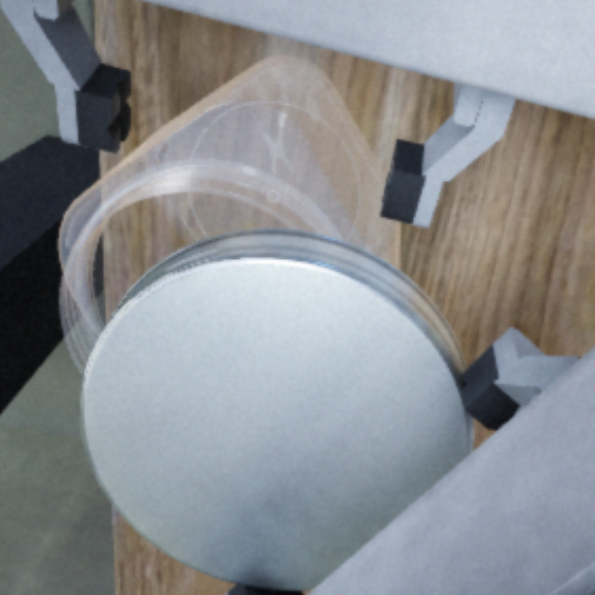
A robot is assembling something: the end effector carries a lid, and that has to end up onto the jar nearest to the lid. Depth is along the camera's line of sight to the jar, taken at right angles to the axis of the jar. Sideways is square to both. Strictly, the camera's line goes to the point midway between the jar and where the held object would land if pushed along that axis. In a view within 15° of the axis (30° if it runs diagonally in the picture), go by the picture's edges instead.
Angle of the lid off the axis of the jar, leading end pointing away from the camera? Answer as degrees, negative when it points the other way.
1
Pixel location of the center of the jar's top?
x=206, y=333
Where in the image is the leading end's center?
x=285, y=410
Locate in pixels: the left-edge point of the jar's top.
x=59, y=279
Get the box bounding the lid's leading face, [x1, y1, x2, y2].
[97, 226, 471, 553]
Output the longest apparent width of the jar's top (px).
302 px
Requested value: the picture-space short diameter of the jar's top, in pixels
254 px
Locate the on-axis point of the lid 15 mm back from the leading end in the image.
x=276, y=446
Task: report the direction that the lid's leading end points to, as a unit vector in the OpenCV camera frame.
[0.02, -0.52, 0.85]
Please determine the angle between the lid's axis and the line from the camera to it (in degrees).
31°
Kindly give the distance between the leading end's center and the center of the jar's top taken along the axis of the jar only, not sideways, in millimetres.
34.1 mm
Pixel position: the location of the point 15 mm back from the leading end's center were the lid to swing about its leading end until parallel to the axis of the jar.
x=276, y=447
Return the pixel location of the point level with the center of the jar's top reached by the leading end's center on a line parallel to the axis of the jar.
x=301, y=343
